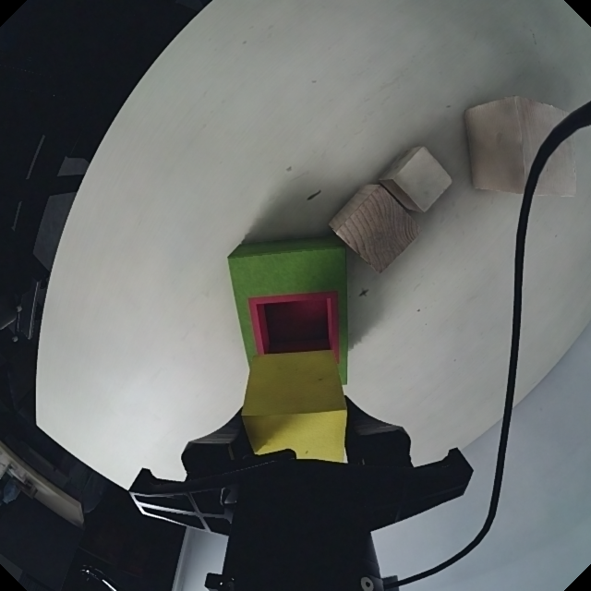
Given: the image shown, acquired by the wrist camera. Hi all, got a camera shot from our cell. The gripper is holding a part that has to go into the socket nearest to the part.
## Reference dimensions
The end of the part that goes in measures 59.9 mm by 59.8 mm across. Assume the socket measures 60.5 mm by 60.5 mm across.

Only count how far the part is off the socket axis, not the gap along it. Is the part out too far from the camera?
Yes
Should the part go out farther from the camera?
No
